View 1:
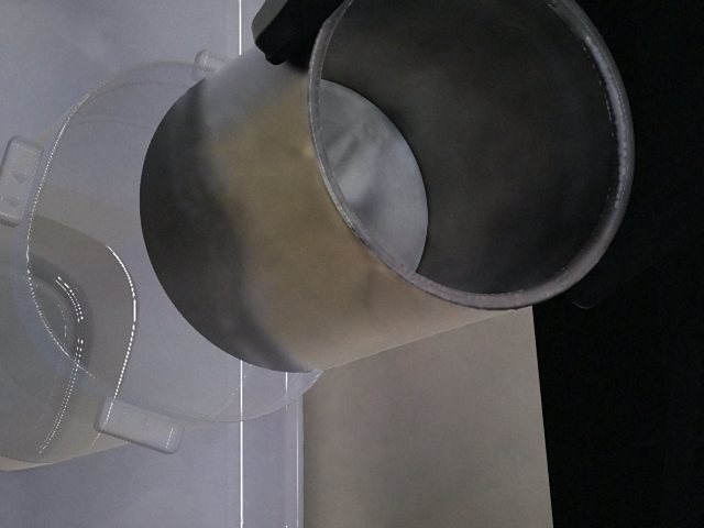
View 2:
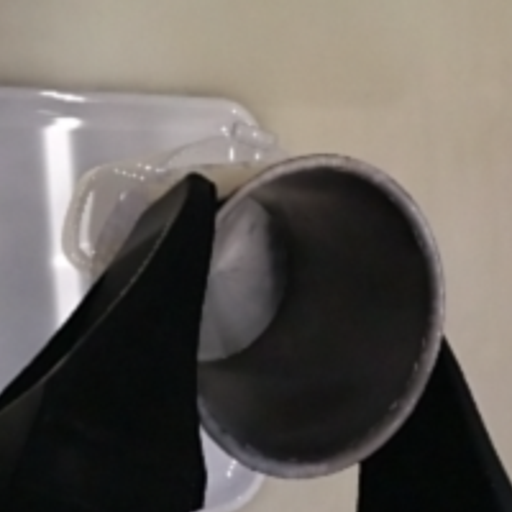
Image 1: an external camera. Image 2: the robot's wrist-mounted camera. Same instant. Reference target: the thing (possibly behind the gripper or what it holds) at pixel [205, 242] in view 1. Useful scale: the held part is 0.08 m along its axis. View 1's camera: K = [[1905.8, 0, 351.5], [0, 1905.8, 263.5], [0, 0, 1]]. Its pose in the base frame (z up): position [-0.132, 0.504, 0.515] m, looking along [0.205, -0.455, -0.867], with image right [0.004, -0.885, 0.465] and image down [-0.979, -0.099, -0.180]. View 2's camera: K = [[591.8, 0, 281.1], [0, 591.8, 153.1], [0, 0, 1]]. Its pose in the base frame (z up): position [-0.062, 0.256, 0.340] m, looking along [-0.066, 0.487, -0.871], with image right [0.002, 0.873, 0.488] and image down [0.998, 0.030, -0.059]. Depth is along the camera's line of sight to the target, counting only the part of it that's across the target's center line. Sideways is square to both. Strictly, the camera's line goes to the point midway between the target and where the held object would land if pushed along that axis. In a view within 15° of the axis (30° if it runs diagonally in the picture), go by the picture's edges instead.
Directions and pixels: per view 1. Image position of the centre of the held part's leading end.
(288, 214)
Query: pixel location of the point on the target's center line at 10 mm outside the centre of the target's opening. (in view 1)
(224, 233)
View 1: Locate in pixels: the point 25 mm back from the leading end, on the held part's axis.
(341, 189)
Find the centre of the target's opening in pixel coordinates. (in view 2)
(239, 243)
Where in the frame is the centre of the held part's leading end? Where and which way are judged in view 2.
(196, 268)
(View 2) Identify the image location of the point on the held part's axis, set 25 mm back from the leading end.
(227, 278)
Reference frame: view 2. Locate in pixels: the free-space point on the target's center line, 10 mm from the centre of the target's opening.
(252, 245)
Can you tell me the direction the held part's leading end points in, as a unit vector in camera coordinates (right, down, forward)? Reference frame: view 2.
[-0.49, 0.05, 0.87]
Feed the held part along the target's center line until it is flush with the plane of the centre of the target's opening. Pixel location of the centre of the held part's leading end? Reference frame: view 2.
(192, 266)
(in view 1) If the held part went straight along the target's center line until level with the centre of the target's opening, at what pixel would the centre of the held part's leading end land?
(280, 218)
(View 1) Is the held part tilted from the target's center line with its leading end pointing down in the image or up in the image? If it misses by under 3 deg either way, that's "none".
none
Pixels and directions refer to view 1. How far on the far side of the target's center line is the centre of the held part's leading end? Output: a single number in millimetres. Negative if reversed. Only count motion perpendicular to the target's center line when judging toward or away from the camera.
+19.0
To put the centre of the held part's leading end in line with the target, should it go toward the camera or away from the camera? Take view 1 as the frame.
toward
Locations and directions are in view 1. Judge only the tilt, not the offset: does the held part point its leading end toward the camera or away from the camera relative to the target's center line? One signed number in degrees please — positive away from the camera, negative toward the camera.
0
